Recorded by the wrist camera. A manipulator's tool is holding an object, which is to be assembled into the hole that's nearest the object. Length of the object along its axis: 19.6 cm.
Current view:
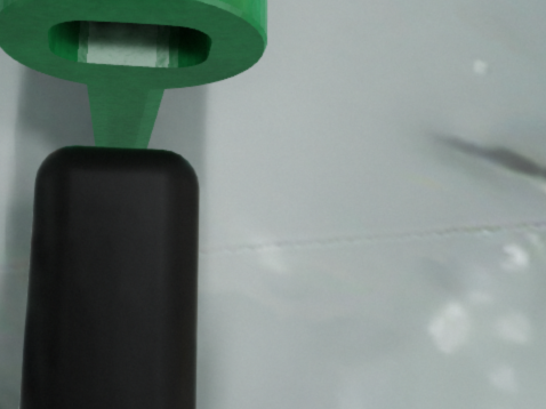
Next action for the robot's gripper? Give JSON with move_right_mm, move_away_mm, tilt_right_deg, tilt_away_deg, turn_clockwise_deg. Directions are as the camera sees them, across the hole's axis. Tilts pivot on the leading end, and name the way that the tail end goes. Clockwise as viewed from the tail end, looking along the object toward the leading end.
{"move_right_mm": 0.5, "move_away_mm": -0.1, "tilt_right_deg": -1, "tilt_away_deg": 1, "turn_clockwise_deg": 0}

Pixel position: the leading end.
(118, 154)

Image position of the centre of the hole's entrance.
(129, 45)

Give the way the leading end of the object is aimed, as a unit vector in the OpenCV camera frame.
[0.05, -0.92, 0.38]

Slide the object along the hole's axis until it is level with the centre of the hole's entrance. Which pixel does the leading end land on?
(124, 45)

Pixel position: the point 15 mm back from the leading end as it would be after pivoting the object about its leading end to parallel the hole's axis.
(110, 297)
